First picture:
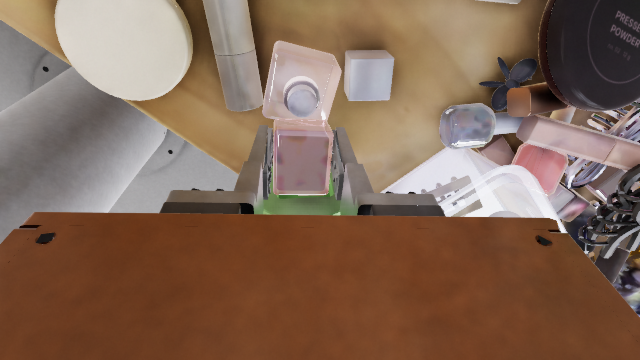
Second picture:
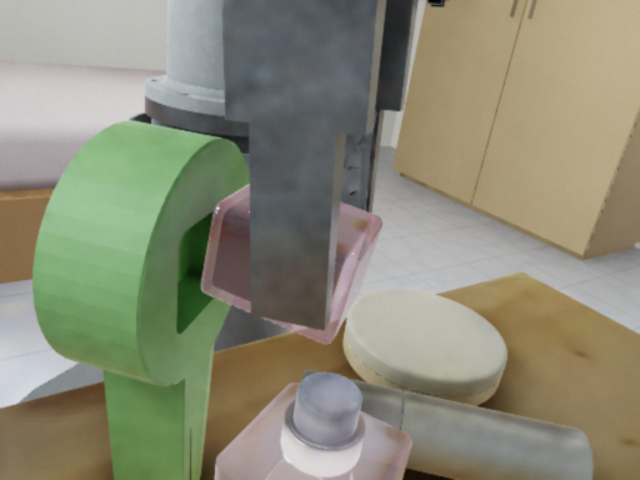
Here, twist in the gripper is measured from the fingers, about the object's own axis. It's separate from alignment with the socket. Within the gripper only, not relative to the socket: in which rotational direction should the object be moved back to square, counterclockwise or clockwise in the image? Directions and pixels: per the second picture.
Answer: Clockwise
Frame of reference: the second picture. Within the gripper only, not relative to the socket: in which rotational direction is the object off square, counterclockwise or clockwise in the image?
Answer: Counterclockwise
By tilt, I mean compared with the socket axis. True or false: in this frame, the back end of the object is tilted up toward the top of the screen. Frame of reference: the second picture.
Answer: False
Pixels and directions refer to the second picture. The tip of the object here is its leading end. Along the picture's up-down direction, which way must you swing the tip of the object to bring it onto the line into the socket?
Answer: Downward
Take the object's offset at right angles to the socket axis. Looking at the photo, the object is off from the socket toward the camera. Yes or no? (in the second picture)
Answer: Yes
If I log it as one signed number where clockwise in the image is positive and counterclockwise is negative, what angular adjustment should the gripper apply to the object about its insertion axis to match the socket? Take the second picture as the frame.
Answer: 2°
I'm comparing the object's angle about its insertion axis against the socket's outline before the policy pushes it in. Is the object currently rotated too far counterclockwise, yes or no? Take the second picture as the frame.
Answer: Yes.
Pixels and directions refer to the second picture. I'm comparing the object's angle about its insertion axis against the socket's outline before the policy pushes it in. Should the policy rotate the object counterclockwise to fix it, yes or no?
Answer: No.
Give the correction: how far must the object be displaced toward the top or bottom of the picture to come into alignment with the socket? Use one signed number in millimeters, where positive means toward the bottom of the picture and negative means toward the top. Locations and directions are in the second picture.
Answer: +9.5 mm
